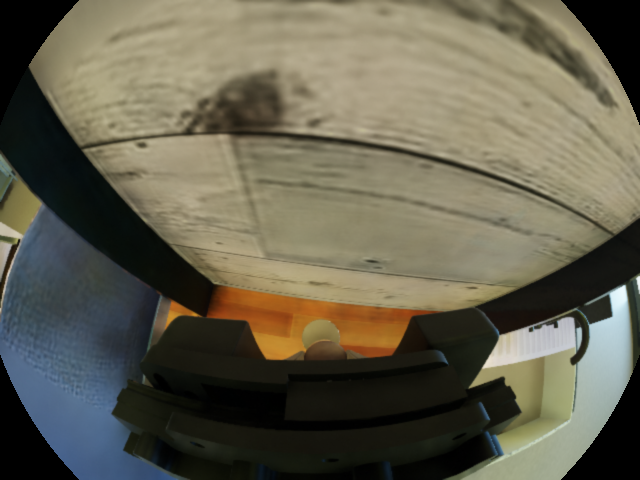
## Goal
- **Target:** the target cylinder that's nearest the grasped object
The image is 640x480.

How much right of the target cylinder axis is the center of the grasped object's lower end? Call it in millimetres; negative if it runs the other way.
2
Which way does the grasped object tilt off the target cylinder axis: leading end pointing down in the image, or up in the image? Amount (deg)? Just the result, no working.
up, 3°
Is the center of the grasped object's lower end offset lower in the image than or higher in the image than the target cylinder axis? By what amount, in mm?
lower, 16 mm
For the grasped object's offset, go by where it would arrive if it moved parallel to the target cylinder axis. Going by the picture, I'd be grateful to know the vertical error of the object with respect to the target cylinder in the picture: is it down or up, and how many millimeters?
Down, 16 mm
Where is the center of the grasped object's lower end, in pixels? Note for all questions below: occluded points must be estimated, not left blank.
(324, 357)
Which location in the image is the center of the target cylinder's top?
(320, 337)
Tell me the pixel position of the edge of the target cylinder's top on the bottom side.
(321, 356)
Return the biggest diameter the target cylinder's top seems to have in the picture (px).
38 px
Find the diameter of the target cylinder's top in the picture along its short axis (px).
37 px
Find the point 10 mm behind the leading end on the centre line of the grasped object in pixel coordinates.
(324, 359)
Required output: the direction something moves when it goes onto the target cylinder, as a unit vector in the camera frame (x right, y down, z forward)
[-0.06, 0.44, 0.90]
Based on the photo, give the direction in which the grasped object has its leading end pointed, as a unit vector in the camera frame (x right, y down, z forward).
[-0.02, 0.39, 0.92]
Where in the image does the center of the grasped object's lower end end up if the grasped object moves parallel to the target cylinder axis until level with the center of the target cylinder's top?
(323, 357)
